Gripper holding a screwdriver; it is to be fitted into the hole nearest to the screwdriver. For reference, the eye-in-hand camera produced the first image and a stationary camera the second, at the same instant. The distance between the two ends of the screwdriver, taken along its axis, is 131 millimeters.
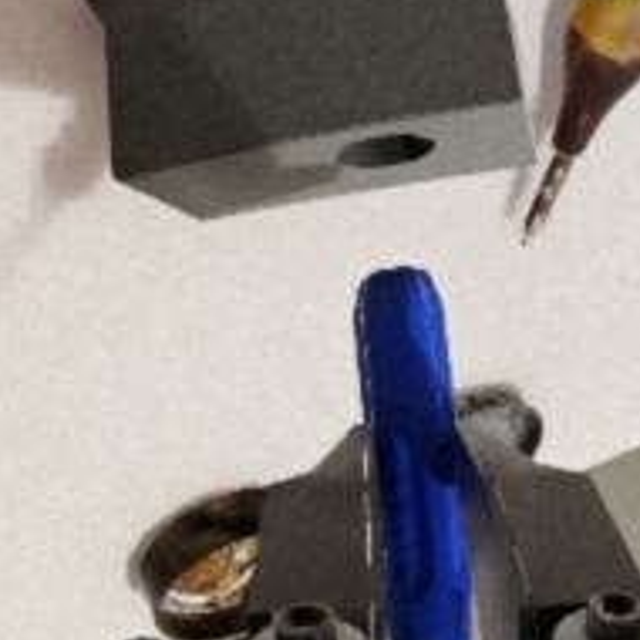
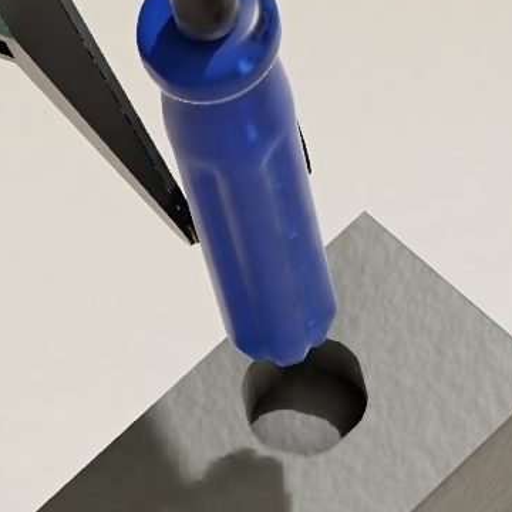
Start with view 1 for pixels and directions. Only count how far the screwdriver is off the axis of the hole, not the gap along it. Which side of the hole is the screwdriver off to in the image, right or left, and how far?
Left, 0.8 mm
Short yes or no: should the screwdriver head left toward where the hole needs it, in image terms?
No
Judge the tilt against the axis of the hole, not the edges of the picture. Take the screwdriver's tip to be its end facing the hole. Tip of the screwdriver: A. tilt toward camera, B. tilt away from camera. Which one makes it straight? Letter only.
A
